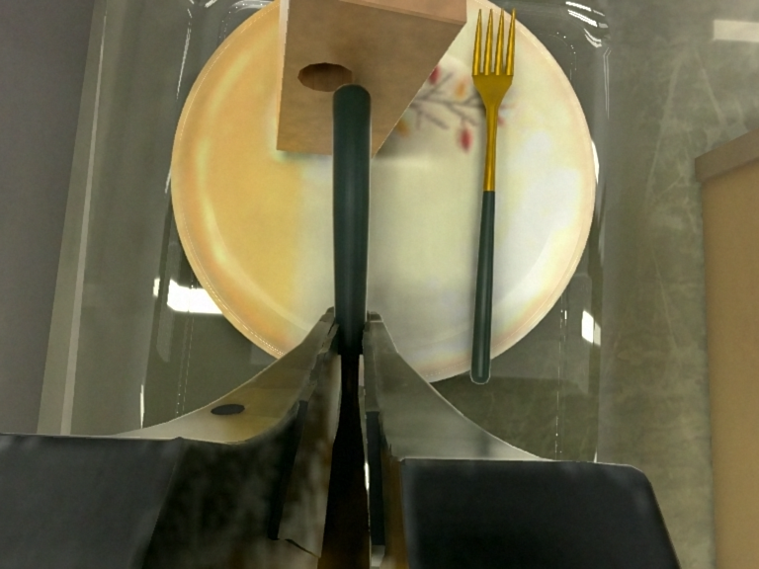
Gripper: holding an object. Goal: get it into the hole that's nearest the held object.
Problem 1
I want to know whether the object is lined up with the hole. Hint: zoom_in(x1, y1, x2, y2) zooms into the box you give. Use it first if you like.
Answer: zoom_in(280, 40, 450, 210)
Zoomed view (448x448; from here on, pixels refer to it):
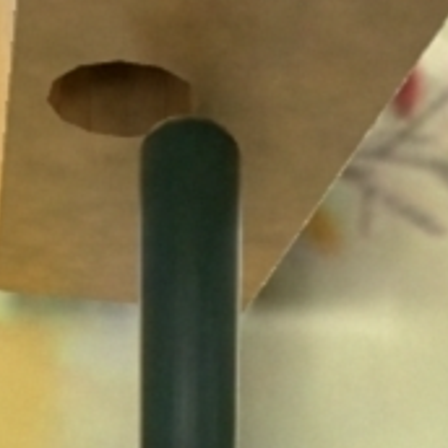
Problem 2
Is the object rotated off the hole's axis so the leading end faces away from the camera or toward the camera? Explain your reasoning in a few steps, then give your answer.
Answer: If it were straight, the object would be seen about 60° from end-on
It's seen about 57° from end-on
Its tail end leans 60 - 57 = 3° toward the camera, so its leading end points away from the camera
Final answer: Away
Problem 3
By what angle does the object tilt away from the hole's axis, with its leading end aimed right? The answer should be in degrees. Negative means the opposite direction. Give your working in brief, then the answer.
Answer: Leading end at (190, 128)
30 mm back along its center line: (188, 347)
If it were straight, that would be at (192, 353)
The difference has a component of 4.1 px left
At about 7.92 px/mm, that's 4.1 / 7.92 = 0.5 mm
Its tail end leans asin(0.5 / 30) = 1° that way, so its leading end points right
Final answer: 1
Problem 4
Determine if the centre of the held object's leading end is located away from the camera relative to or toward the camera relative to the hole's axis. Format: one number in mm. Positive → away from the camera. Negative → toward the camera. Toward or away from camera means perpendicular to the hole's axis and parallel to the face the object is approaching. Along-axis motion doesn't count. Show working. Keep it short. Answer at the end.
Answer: Leading end at (190, 128), hole at (123, 101)
Gap along the axis ≈ 2.3 mm
Pushed straight in, it lands at (190, 111)
Its miss has a component of 7.6 px away from the camera
Scale that way ≈ 4.41 px/mm
Offset = 7.6 / 4.41 = 1.7 mm
Final answer: 1.7
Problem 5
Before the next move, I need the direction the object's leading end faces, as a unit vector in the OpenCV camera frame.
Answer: [0.00, -0.99, 0.14]
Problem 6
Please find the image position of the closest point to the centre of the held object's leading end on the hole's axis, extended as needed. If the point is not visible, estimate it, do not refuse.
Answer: (123, 118)
